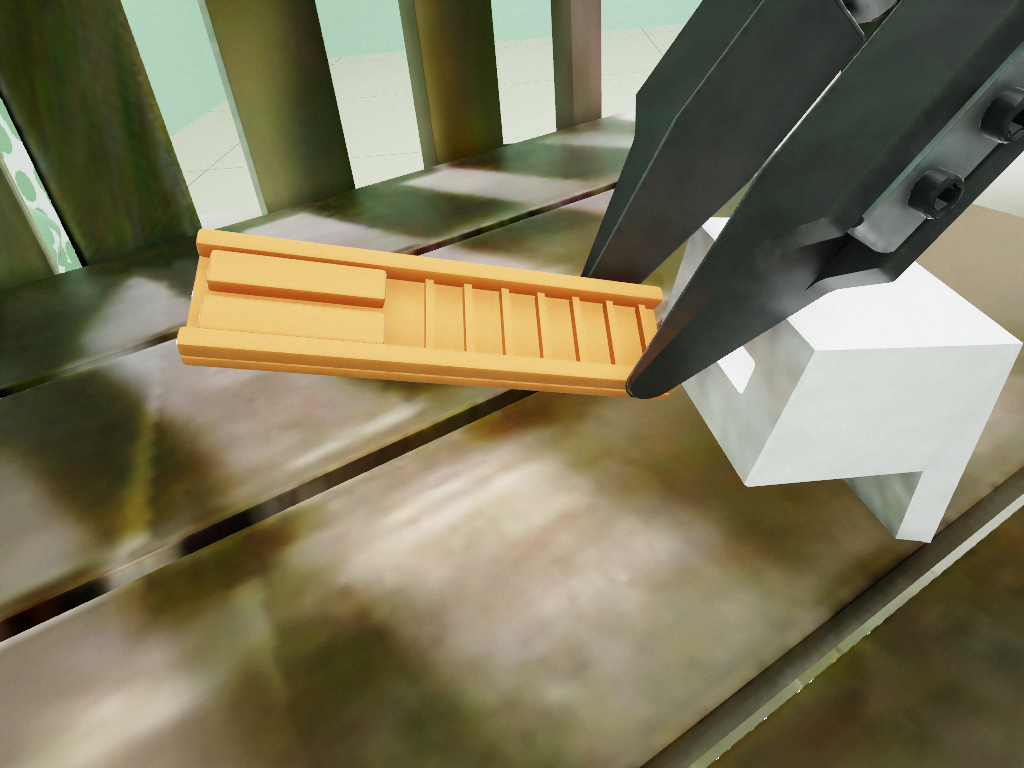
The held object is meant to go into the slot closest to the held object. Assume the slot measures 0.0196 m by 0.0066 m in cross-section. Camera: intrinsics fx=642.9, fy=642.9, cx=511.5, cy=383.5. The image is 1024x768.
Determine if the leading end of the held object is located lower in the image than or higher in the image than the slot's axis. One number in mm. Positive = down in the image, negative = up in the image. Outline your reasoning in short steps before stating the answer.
Leading end at (663, 342), slot at (721, 343)
Gap along the axis ≈ 10.7 mm
Pushed straight in, it lands at (720, 341)
Its miss has a component of 2.0 px up in the image
Scale that way ≈ 5.87 px/mm
Offset = 2.0 / 5.87 = 0.3 mm
Answer: -0.3
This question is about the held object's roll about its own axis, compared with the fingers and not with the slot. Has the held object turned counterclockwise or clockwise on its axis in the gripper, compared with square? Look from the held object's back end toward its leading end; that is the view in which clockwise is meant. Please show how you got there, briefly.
Across its leading end, its midline runs from (654, 295) to (673, 393)
Square in the fingers, that would run from (644, 312) to (685, 377)
So it's rolled about 25° clockwise
Answer: Clockwise
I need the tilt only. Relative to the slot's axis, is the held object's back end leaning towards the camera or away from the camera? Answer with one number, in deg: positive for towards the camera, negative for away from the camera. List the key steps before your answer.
If it were straight, the held object would be seen about 63° from end-on
It's seen about 61° from end-on
Its back end leans 63 - 61 = 2° towards the camera, so its leading end points away from the camera
Answer: 2
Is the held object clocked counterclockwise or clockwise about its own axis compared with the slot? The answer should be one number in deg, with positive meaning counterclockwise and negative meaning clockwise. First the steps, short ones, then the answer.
Across its leading end, its midline runs from (654, 295) to (673, 393)
Matched to the slot, that would run from (644, 310) to (684, 379)
So it's rolled about 23° clockwise
Answer: -23
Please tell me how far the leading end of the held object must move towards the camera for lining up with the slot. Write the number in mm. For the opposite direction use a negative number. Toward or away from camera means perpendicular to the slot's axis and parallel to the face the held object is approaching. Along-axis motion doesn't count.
0.2
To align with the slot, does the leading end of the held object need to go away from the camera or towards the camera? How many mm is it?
0.2 mm towards
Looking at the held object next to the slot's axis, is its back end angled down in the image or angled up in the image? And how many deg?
7° up
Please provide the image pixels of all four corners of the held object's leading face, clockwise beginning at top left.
(662, 285), (682, 385), (664, 401), (646, 305)
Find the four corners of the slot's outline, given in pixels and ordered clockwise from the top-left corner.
(702, 295), (756, 363), (741, 395), (691, 325)
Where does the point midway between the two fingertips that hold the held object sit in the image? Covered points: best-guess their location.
(603, 359)
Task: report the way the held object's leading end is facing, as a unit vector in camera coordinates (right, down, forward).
[0.96, 0.07, 0.28]
